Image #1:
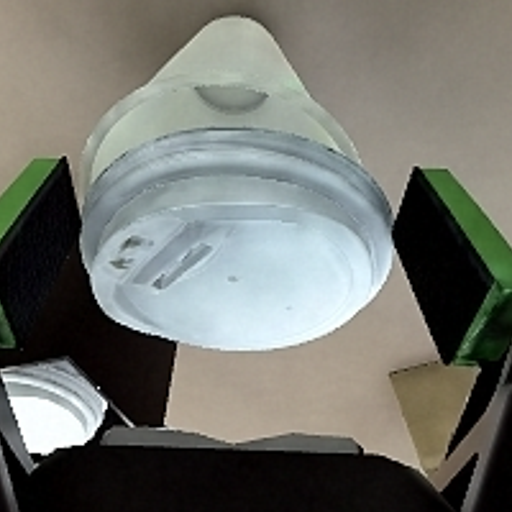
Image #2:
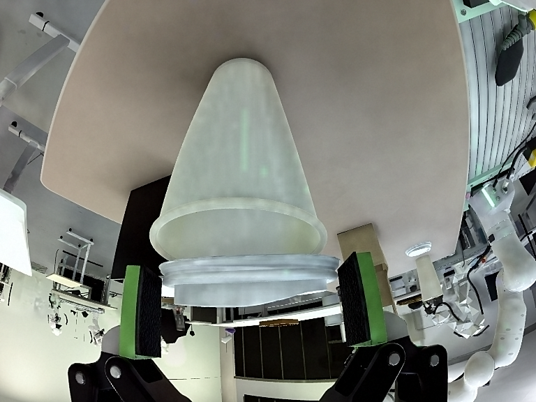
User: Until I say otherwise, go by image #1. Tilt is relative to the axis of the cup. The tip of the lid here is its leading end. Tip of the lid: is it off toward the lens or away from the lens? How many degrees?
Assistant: Toward the lens, 10°

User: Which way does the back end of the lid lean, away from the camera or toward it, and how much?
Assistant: Away from the camera, 10 degrees.

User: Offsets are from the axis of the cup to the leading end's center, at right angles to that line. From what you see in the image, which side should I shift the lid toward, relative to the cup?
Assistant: The left

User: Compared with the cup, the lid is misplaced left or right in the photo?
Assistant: Right

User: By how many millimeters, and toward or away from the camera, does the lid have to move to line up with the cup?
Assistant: 7.8 mm toward the camera.
